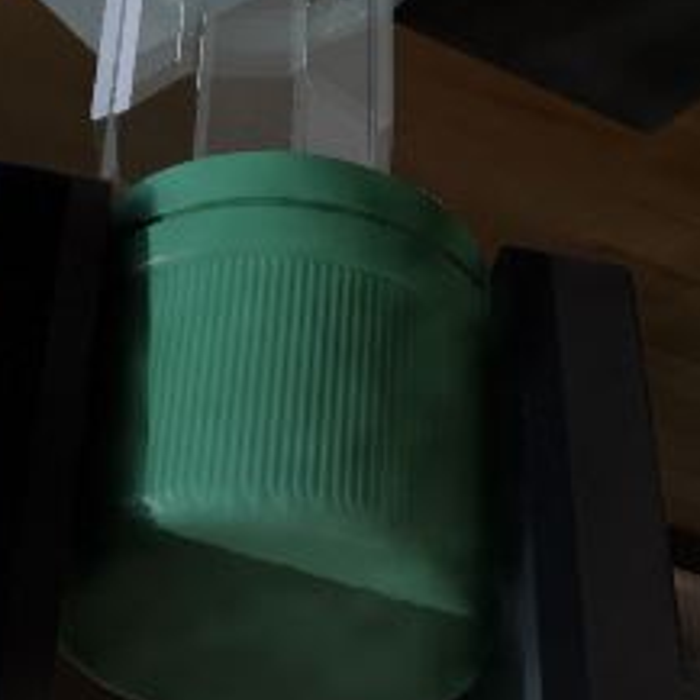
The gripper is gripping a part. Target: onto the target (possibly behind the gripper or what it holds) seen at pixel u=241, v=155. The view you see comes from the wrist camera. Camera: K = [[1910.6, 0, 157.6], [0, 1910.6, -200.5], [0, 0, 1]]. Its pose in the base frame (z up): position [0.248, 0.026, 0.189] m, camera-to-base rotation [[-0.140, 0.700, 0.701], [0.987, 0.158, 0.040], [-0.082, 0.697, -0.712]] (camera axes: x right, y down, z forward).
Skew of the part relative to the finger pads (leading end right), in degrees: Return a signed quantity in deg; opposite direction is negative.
0.2
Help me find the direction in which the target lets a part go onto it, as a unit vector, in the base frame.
[0.00, 0.00, -1.00]
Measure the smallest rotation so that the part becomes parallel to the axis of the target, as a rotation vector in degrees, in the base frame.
[-1, 3, 0]
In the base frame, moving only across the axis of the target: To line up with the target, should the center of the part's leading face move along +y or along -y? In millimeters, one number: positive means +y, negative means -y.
-3.1
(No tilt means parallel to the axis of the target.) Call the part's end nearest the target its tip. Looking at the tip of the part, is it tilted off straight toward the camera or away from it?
Away
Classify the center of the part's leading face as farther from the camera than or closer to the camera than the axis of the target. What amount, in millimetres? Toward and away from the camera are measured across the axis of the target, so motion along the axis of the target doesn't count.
Farther, 0.3 mm
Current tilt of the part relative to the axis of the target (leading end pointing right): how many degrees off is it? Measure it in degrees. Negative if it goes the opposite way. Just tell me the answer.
0.8
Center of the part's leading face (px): [284, 277]
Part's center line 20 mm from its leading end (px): [267, 590]
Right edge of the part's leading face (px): [488, 293]
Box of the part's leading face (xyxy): [85, 148, 488, 389]
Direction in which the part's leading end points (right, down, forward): [0.10, -0.65, 0.75]
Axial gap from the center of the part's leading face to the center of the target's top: 8.6 mm
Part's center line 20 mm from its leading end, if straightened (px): [271, 600]
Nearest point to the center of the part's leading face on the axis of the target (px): [234, 271]
